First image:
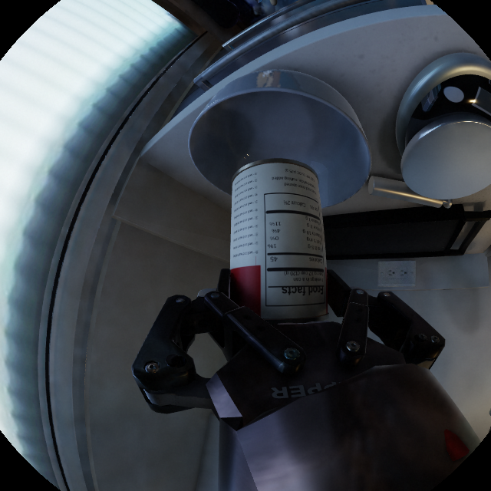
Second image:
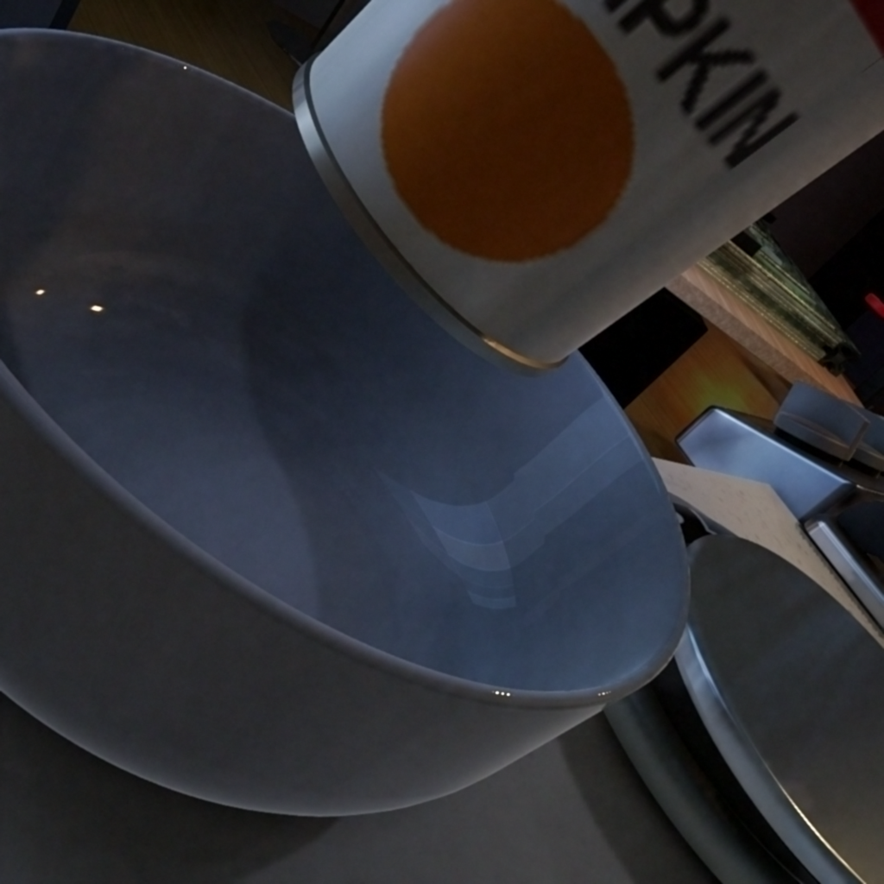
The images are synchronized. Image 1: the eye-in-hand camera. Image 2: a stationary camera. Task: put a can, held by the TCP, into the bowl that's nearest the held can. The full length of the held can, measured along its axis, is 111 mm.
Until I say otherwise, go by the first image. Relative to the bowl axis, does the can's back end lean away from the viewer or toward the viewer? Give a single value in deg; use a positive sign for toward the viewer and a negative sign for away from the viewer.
-4
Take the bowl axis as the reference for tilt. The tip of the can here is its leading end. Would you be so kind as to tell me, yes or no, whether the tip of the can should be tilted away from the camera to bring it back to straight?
Yes
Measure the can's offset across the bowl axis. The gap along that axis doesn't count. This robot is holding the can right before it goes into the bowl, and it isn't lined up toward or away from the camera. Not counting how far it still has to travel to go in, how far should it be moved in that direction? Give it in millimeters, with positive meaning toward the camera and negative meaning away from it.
-7.4 mm
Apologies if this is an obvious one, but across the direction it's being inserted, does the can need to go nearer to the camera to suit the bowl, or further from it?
further
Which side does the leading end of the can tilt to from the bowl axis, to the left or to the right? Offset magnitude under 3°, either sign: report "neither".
Left
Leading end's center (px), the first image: [275, 183]
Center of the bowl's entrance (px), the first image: [277, 167]
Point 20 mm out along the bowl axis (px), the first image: [275, 184]
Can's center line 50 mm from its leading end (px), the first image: [277, 239]
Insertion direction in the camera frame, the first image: [0.18, -0.94, 0.28]
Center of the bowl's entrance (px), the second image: [365, 322]
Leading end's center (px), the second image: [439, 217]
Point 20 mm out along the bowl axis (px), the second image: [423, 248]
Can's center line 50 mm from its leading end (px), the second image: [646, 39]
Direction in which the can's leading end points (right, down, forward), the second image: [-0.73, 0.52, 0.45]
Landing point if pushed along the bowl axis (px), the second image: [369, 307]
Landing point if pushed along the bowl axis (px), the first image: [278, 162]
